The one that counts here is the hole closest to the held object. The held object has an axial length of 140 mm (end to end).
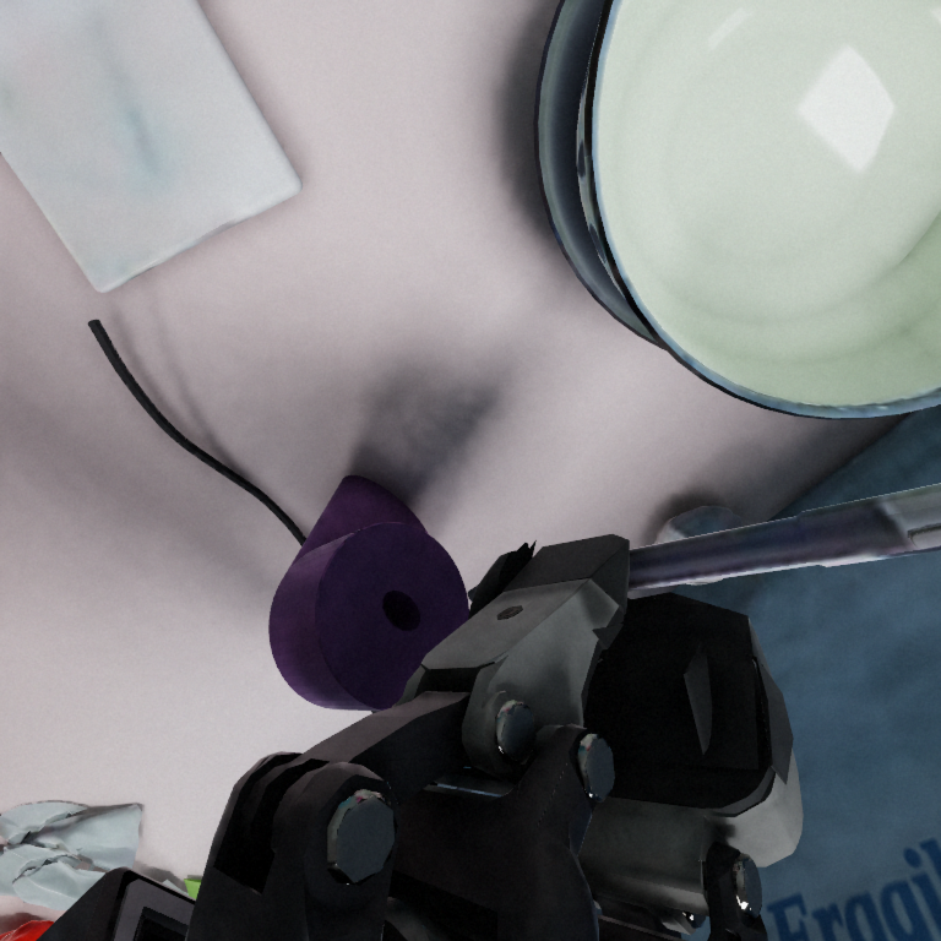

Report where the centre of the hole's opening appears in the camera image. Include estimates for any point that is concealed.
[401, 610]

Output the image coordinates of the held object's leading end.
[472, 597]

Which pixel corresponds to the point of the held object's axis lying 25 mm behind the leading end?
[542, 585]

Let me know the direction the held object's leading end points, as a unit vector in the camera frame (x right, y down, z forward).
[-0.70, 0.28, 0.66]

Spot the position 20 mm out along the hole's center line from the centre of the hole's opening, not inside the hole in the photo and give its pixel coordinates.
[443, 602]

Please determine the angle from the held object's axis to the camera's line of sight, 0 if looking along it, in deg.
45°

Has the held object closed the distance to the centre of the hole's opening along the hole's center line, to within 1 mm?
no

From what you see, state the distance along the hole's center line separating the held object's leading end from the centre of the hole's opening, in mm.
22 mm

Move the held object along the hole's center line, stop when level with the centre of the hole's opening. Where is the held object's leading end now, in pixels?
[426, 606]

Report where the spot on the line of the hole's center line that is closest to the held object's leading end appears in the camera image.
[448, 601]

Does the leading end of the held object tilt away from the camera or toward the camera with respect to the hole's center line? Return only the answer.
toward

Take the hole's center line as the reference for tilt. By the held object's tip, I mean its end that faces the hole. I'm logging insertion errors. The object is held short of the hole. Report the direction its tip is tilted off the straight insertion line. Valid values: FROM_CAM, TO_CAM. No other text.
TO_CAM

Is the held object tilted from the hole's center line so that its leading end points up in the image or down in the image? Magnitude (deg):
up, 1°

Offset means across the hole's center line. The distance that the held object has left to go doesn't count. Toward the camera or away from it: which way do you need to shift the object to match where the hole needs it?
Toward

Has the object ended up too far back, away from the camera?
Yes
